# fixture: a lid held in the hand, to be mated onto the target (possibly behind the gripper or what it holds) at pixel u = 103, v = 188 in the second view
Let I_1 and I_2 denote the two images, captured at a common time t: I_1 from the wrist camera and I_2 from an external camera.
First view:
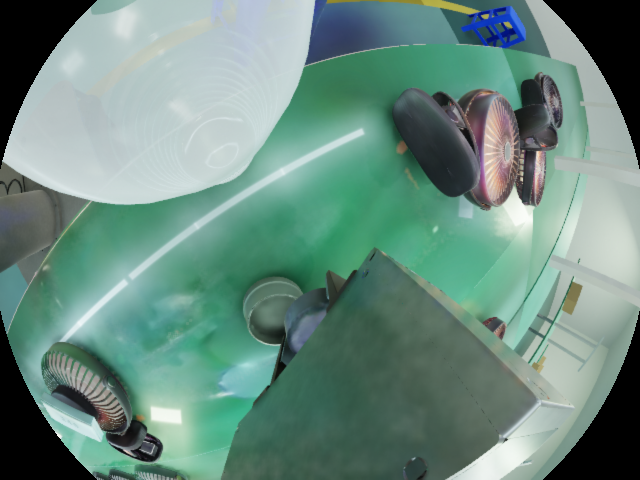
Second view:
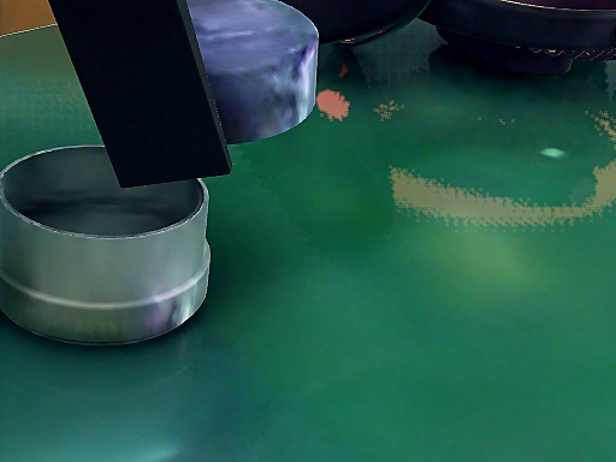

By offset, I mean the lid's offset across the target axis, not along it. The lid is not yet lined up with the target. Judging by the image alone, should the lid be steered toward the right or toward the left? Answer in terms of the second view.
Toward the left
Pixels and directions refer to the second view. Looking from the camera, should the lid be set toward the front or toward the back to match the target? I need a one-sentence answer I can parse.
It should be set toward the front.
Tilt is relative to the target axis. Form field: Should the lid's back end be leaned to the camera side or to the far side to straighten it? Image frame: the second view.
The back end should be leaned 4.4° to the far side.
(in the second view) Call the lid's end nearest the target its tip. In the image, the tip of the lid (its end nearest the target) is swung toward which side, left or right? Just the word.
right
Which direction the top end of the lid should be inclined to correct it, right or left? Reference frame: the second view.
It should be inclined to the right.
